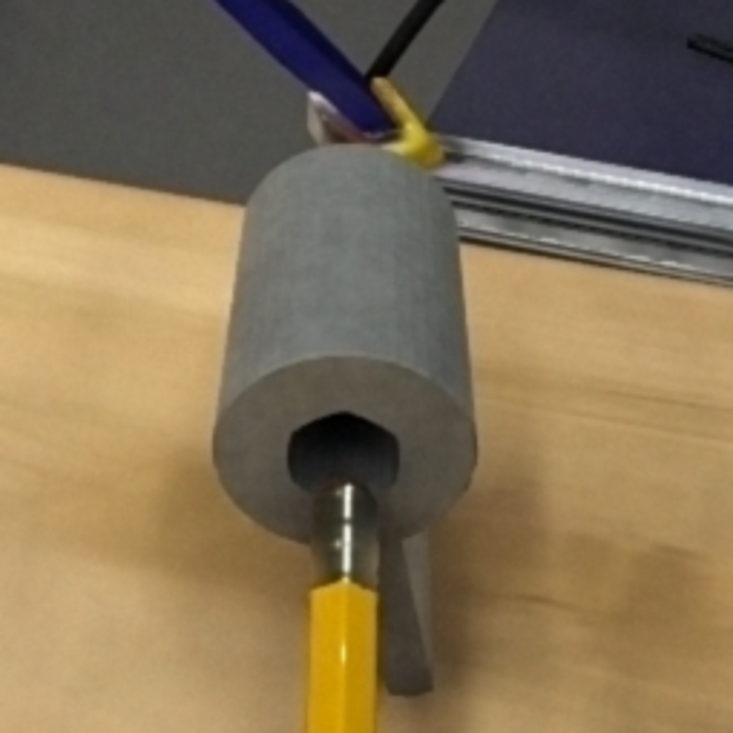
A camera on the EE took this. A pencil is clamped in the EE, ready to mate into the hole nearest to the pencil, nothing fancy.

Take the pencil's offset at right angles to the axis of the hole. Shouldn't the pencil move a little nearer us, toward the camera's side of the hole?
Yes
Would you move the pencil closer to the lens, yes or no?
Yes
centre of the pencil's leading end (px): [345, 492]
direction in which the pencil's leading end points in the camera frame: [0.07, -0.60, 0.80]
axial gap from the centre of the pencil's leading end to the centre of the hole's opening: 2.1 mm
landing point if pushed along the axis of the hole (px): [345, 480]
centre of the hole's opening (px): [344, 458]
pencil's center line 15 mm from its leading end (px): [343, 603]
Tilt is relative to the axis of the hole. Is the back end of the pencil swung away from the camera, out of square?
Yes
